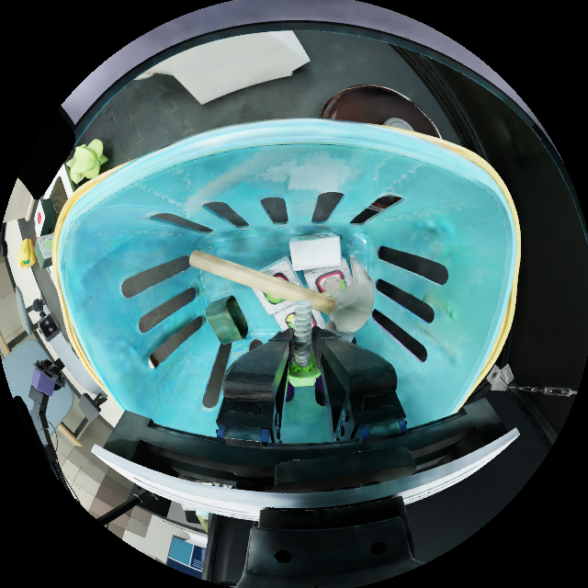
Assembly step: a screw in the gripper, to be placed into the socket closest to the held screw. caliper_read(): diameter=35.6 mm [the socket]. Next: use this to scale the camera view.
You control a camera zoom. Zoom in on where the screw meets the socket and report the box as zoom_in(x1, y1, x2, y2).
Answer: zoom_in(220, 300, 440, 520)
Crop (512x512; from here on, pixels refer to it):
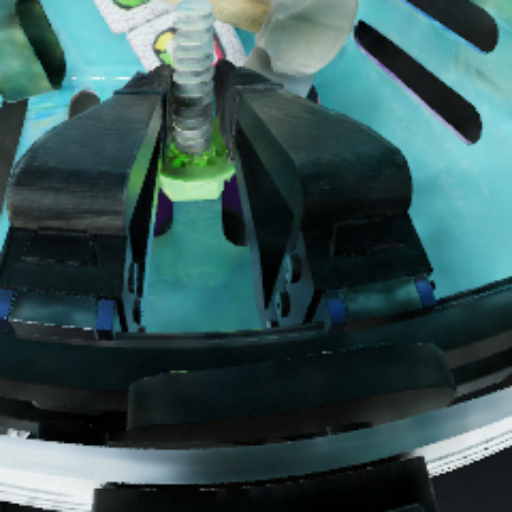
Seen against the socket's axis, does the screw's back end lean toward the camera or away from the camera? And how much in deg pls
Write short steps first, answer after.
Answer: If it were straight, the screw would be seen about 46° from end-on
It's seen about 48° from end-on
Its back end leans 48 - 46 = 2° away from the camera, so its leading end points toward the camera
=> away, 2°
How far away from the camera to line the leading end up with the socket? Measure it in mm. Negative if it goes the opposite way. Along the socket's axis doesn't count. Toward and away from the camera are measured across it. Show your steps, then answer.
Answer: Leading end at (192, 175), socket at (207, 237)
Gap along the axis ≈ 54.4 mm
Pushed straight in, it lands at (191, 270)
Its miss has a component of 33.8 px toward the camera
Scale that way ≈ 1.88 px/mm
Offset = 33.8 / 1.88 = 18.0 mm
=> 18.0
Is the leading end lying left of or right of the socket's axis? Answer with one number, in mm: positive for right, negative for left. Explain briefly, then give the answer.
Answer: Leading end at (192, 175), socket at (207, 237)
Gap along the axis ≈ 54.4 mm
Pushed straight in, it lands at (191, 270)
Its miss has a component of 14.9 px left
Scale that way ≈ 2.47 px/mm
Offset = 14.9 / 2.47 = 6.0 mm
=> -6.0
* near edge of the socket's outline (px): (206, 270)
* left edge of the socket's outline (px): (164, 236)
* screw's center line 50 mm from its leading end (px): (193, 35)
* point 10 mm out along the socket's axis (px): (207, 222)
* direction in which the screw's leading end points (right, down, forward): [0.01, 0.95, 0.32]
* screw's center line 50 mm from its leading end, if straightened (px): (192, 39)
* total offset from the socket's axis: 19.0 mm
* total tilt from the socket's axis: 2°
